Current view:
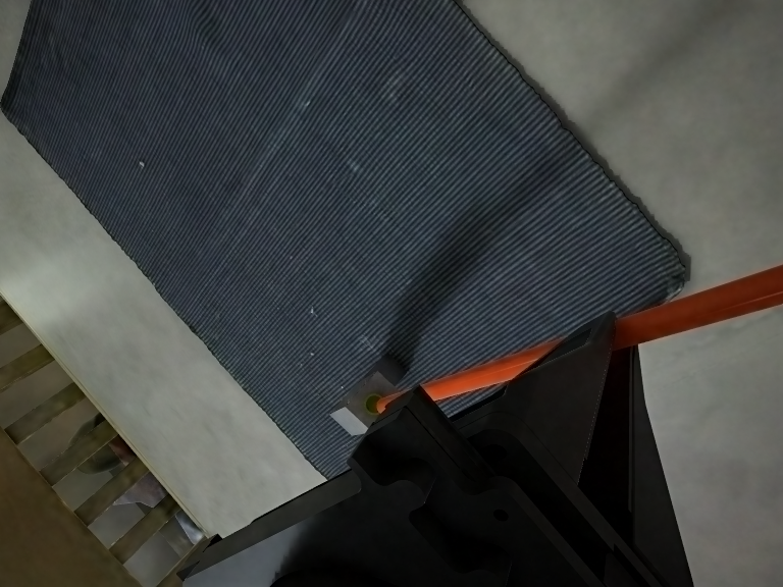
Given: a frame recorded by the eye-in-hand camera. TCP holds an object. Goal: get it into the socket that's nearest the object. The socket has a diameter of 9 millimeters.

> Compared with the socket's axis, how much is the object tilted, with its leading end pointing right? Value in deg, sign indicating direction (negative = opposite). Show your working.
Leading end at (383, 406)
50 mm back along its center line: (432, 391)
If it were straight, that would be at (408, 397)
The difference has a component of 25.5 px right
At about 2.19 px/mm, that's 25.5 / 2.19 = 11.6 mm
Its back end leans asin(11.6 / 50) = 13° that way, so its leading end points left
Answer: -13

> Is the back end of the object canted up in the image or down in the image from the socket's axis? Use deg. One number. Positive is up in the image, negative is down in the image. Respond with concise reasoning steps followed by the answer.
Leading end at (383, 406)
50 mm back along its center line: (432, 391)
If it were straight, that would be at (408, 397)
The difference has a component of 7.1 px up in the image
At about 2.29 px/mm, that's 7.1 / 2.29 = 3.1 mm
Its back end leans asin(3.1 / 50) = 4° that way, so its leading end points down in the image
Answer: 4

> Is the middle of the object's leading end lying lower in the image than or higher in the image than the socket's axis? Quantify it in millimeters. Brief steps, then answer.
Leading end at (383, 406), socket at (374, 404)
Gap along the axis ≈ 3.6 mm
Pushed straight in, it lands at (382, 406)
Its miss has a component of 2.3 px down in the image
Scale that way ≈ 1.95 px/mm
Offset = 2.3 / 1.95 = 1.2 mm
Answer: lower, 1.2 mm

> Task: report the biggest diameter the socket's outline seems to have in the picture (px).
18 px

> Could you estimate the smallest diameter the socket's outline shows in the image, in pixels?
17 px

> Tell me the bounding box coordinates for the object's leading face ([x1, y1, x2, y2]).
[376, 398, 390, 414]

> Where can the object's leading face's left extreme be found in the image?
(376, 405)

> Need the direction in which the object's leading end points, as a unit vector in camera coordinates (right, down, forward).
[-0.45, 0.29, 0.84]
